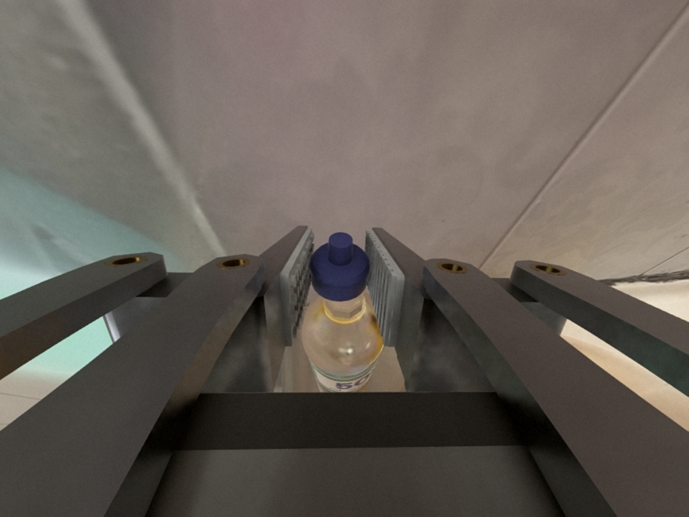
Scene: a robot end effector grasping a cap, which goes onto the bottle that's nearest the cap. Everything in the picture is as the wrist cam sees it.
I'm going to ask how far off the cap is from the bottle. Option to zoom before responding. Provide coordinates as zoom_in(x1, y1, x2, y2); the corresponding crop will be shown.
zoom_in(270, 230, 390, 350)
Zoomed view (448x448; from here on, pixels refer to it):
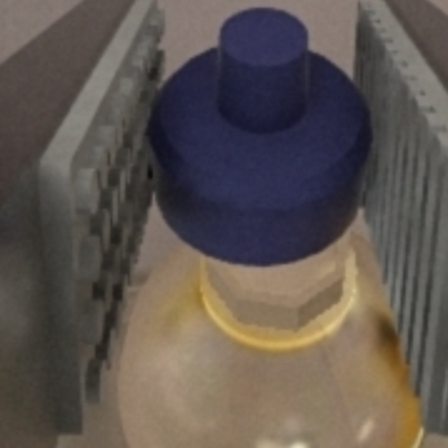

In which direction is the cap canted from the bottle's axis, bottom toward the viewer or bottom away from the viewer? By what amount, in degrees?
4° toward

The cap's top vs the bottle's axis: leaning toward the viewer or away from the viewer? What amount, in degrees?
4° away

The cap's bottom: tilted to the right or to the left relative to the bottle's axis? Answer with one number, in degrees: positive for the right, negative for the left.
-1

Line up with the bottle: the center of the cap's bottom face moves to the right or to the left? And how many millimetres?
2.6 mm right

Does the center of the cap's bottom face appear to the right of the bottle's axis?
no

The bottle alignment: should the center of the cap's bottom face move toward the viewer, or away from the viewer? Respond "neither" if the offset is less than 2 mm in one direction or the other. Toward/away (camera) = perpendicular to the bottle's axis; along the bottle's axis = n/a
neither

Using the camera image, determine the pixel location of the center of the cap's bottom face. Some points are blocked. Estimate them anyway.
[259, 177]

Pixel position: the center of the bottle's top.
[279, 240]

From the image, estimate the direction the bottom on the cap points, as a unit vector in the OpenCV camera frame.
[-0.04, 0.70, 0.71]

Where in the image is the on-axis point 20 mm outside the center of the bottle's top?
[281, 147]

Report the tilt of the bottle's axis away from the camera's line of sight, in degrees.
31

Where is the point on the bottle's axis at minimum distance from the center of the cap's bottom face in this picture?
[280, 174]

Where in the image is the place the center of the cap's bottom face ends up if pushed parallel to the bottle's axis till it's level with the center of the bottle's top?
[259, 243]
